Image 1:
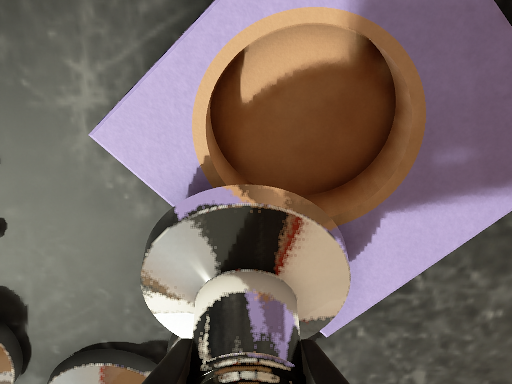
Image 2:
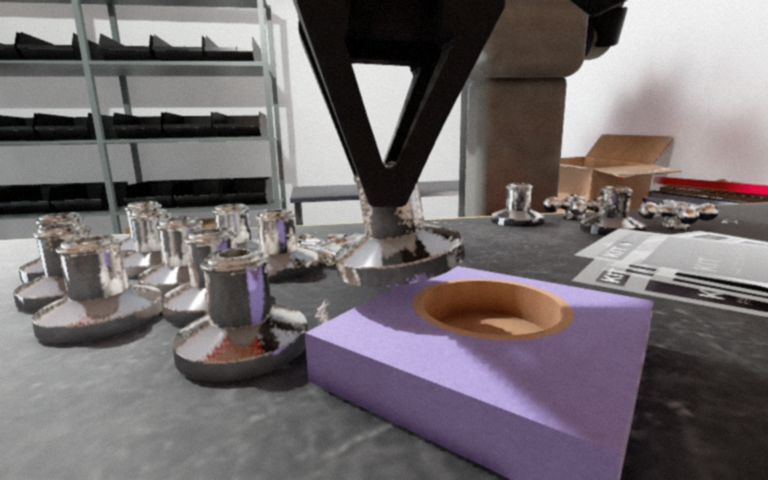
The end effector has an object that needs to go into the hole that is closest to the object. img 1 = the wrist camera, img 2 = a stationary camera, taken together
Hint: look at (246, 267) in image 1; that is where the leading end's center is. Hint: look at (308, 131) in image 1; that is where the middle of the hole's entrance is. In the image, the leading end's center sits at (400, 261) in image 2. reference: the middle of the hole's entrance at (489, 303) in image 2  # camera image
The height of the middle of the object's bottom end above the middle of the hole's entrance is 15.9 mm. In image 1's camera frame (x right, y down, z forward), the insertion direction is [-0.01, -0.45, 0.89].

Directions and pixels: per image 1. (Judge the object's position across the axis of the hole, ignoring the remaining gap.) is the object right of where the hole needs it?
no

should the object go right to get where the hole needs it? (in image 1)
yes

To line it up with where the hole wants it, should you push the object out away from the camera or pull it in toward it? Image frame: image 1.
Pull in

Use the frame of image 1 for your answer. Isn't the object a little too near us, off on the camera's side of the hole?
No

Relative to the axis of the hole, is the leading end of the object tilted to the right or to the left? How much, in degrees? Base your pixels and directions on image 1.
1 degree right

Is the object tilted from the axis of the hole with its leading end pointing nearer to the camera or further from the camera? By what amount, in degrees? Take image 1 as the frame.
9 degrees nearer

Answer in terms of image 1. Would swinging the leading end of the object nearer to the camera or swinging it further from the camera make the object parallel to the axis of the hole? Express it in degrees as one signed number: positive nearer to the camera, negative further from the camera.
-9
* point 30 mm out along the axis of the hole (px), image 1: (323, 176)
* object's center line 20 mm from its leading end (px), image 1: (245, 324)
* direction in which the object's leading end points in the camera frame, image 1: [-0.02, -0.58, 0.82]
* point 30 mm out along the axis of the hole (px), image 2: (492, 234)
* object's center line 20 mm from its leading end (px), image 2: (393, 217)
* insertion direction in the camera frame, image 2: [0.02, 0.97, 0.23]
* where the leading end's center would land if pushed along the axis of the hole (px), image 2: (400, 294)
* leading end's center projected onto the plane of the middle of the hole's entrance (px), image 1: (246, 236)
